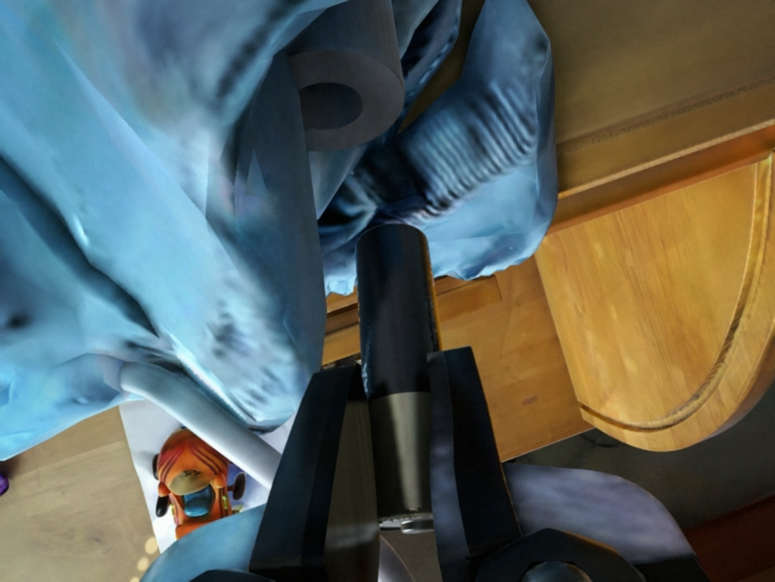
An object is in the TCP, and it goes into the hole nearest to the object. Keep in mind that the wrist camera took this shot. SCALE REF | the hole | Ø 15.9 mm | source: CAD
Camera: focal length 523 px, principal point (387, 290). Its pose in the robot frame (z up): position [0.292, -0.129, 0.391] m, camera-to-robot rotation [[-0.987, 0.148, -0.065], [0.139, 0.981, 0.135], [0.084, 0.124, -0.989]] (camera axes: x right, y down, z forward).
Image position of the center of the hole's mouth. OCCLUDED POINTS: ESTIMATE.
(326, 107)
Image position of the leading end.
(391, 243)
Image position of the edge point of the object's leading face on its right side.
(427, 240)
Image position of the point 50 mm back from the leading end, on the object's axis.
(419, 531)
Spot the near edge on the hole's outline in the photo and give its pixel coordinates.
(321, 82)
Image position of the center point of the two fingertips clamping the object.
(405, 414)
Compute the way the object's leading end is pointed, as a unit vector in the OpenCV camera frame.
[-0.08, -0.86, 0.50]
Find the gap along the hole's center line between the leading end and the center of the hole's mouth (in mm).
33.0 mm
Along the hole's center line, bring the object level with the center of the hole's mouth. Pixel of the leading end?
(371, 95)
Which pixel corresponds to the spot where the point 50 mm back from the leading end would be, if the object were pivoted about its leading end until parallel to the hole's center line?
(429, 528)
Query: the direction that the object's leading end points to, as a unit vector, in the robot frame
[-0.09, -0.79, -0.61]
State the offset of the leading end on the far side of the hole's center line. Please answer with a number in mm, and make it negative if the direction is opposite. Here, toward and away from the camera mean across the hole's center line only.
-2.3
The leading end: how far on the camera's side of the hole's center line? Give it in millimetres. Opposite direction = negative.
2.3
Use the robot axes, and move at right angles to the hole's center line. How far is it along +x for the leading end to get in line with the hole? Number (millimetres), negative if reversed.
9.7
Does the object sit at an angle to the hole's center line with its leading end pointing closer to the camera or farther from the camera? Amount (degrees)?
farther, 13.3°
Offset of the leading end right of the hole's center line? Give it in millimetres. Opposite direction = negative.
9.8
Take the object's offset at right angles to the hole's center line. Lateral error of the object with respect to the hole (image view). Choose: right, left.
Right
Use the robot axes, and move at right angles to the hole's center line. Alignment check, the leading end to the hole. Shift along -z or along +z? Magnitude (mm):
-z, 2.5 mm
